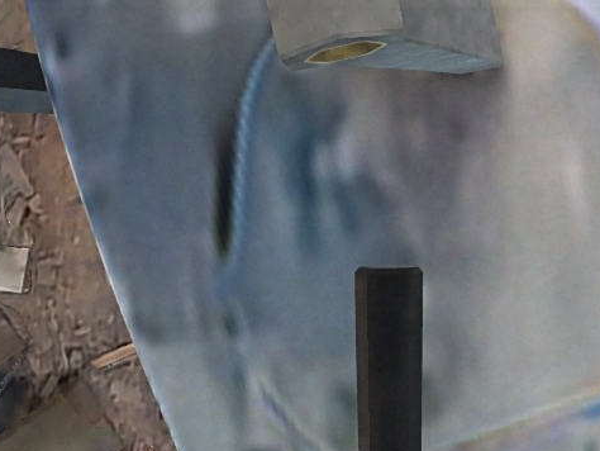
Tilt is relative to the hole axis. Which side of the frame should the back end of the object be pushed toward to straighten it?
Right
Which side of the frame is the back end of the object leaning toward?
Left
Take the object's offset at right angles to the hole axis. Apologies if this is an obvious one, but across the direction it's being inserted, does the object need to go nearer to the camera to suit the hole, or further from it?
further
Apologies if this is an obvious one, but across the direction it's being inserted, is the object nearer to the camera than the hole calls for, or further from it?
nearer
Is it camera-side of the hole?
Yes.
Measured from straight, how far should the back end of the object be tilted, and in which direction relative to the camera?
5°, away from the camera
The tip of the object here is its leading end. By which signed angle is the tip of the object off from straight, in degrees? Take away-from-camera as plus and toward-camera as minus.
+5°
